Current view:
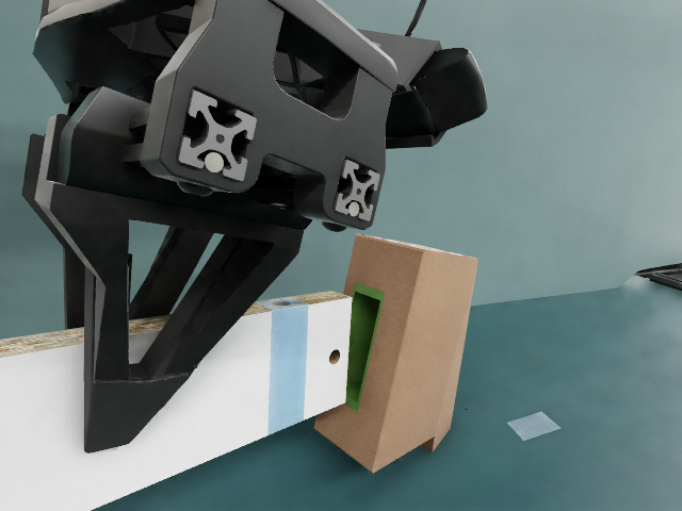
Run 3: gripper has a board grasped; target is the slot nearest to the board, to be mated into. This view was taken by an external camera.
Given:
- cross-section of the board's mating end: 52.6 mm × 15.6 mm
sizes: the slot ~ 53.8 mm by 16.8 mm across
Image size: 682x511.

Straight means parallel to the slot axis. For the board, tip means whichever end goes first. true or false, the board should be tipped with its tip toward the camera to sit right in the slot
false
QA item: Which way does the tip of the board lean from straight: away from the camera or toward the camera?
The tip leans 8° toward the camera.
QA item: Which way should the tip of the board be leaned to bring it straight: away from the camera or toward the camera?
The tip should be leaned 8° away from the camera.
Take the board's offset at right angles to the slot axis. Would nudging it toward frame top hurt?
Yes
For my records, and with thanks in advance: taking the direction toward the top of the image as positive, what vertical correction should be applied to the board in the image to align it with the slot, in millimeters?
-1.6 mm
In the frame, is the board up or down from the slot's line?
It's up from the line in the frame.
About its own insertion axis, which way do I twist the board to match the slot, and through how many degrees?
Clockwise, through 4 degrees.
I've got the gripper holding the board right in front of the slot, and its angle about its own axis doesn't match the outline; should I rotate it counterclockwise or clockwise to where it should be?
Rotate it 4° clockwise.
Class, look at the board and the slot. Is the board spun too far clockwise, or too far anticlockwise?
anticlockwise
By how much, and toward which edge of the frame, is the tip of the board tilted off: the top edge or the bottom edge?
5° toward the top edge
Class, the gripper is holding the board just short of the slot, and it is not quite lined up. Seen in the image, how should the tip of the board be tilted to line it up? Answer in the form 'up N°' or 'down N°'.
down 5°
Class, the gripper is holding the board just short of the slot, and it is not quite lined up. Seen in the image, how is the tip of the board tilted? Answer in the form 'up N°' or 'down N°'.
up 5°
